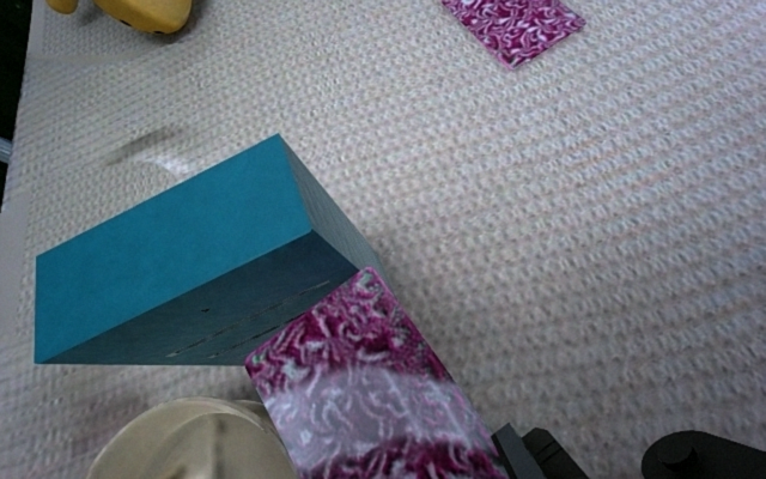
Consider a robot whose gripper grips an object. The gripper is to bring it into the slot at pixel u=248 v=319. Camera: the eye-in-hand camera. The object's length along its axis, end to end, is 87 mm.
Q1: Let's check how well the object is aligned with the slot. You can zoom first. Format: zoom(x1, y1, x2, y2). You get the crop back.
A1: zoom(100, 79, 500, 479)
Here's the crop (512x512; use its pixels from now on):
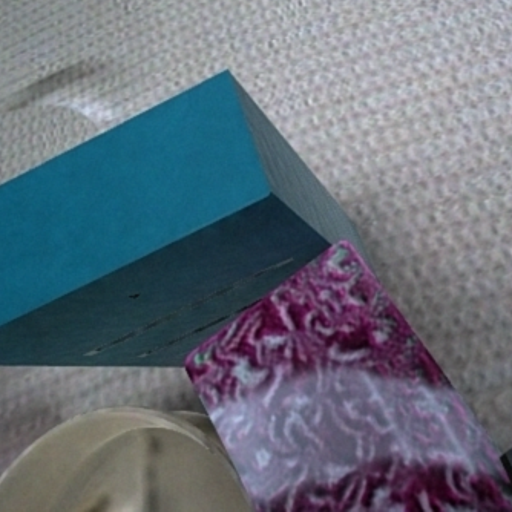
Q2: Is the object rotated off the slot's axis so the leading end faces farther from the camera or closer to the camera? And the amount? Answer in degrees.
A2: 4° farther
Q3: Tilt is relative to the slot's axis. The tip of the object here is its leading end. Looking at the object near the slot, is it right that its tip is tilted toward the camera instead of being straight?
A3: No
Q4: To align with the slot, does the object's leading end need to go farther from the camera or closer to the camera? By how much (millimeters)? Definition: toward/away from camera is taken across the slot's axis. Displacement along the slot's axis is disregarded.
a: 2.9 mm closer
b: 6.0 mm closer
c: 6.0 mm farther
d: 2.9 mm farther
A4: c
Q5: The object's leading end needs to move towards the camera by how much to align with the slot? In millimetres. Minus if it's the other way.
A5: -6.0
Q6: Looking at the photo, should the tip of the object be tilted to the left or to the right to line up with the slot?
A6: To the right.
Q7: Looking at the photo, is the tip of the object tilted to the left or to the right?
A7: To the left.
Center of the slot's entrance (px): x=188, y=307
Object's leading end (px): x=263, y=298
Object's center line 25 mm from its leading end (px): x=310, y=376
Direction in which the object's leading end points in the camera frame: [-0.56, -0.74, 0.37]
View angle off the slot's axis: 72°
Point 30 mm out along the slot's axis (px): x=214, y=417
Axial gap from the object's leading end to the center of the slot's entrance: 5.7 mm
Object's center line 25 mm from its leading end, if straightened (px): x=291, y=387
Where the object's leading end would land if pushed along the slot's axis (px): x=257, y=279
